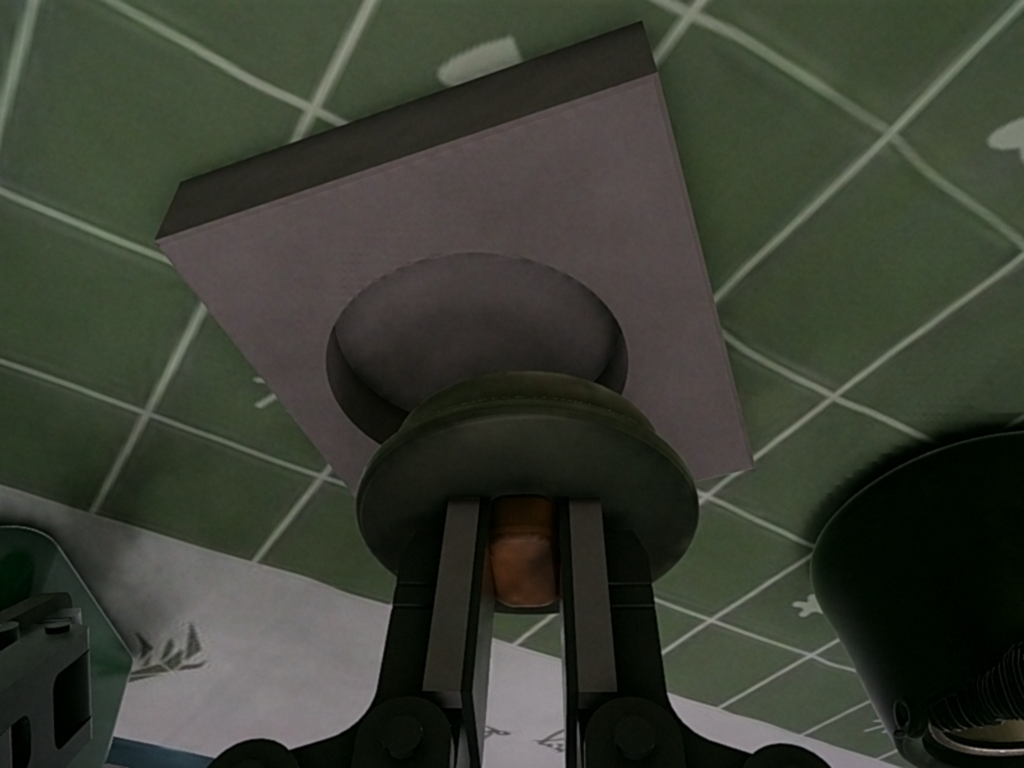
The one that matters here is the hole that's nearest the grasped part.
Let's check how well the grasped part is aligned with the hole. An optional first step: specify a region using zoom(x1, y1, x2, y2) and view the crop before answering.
zoom(160, 0, 780, 620)
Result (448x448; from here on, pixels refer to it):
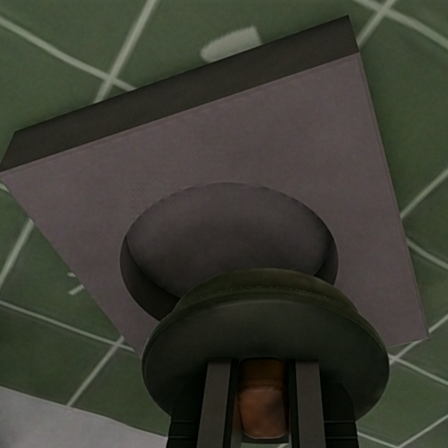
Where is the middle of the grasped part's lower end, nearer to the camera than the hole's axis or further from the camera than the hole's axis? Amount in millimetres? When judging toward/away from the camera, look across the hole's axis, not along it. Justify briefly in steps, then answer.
Leading end at (265, 335), hole at (229, 270)
Gap along the axis ≈ 27.9 mm
Pushed straight in, it lands at (262, 260)
Its miss has a component of 10.1 px nearer to the camera
Scale that way ≈ 2.52 px/mm
Offset = 10.1 / 2.52 = 4.0 mm
Answer: nearer, 4.0 mm
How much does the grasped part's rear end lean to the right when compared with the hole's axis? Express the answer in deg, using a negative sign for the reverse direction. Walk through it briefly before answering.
Leading end at (265, 335)
20 mm back along its center line: (264, 402)
If it were straight, that would be at (268, 402)
The difference has a component of 3.6 px to the left
At about 4.32 px/mm, that's 3.6 / 4.32 = 0.8 mm
Its rear end leans asin(0.8 / 20) = 2° that way, so its leading end points to the right
Answer: -2
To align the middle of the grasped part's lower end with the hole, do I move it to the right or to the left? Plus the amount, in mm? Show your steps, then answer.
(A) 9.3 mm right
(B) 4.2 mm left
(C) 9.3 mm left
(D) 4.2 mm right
Leading end at (265, 335), hole at (229, 270)
Gap along the axis ≈ 27.9 mm
Pushed straight in, it lands at (262, 260)
Its miss has a component of 32.6 px to the right
Scale that way ≈ 3.49 px/mm
Offset = 32.6 / 3.49 = 9.3 mm
Answer: C
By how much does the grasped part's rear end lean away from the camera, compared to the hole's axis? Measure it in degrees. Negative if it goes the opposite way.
1
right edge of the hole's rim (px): (338, 269)
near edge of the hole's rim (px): (226, 182)
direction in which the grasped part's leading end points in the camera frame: [0.02, -0.71, 0.70]
